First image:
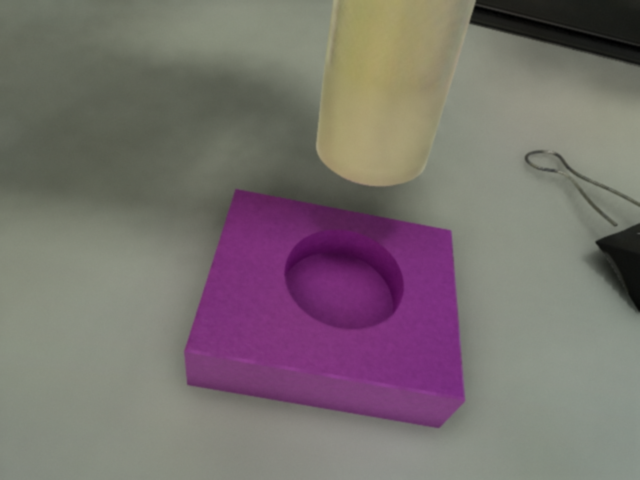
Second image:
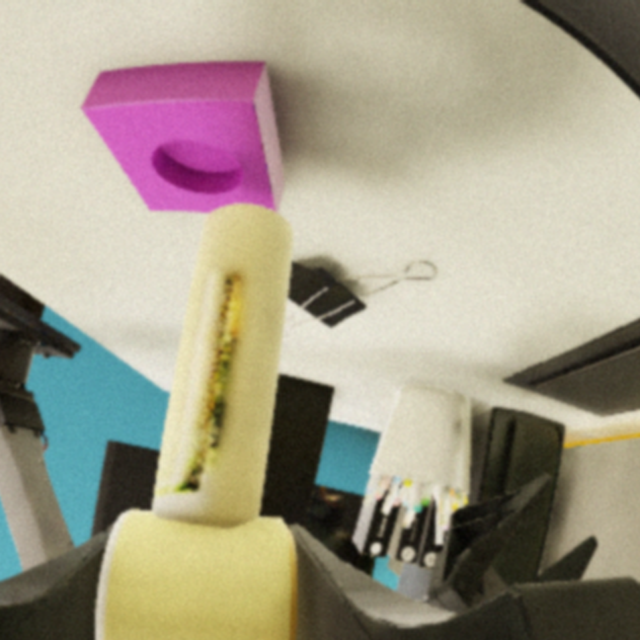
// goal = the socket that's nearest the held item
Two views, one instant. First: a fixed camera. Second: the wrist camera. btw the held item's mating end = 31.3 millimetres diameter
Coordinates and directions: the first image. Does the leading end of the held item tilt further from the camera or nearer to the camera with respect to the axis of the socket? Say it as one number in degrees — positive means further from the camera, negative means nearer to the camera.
-7
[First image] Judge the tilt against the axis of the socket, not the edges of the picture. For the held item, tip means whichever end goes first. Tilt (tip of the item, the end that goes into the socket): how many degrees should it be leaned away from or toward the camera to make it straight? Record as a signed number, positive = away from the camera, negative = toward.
7°
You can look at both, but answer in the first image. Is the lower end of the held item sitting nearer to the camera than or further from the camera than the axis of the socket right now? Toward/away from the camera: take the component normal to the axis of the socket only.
Further
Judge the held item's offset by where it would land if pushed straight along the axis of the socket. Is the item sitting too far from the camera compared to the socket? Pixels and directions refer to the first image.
Yes
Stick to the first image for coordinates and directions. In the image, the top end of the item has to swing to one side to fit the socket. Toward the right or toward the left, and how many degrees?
Toward the right, 5°
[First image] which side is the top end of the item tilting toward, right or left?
left
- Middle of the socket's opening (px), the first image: (344, 275)
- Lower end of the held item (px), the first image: (369, 159)
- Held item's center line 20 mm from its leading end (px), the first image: (383, 93)
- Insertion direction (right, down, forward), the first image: [-0.16, 0.63, 0.76]
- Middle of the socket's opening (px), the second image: (197, 168)
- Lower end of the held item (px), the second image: (247, 225)
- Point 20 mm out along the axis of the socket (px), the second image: (183, 210)
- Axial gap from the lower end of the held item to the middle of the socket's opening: 24.1 mm
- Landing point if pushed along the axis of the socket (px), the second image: (260, 172)
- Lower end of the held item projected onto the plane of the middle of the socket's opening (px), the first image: (352, 216)
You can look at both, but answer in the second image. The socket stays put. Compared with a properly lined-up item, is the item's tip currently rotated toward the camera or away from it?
The tip is rotated 6° away from the camera.
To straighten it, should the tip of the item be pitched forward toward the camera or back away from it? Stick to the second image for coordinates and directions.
The tip should be pitched forward toward the camera.
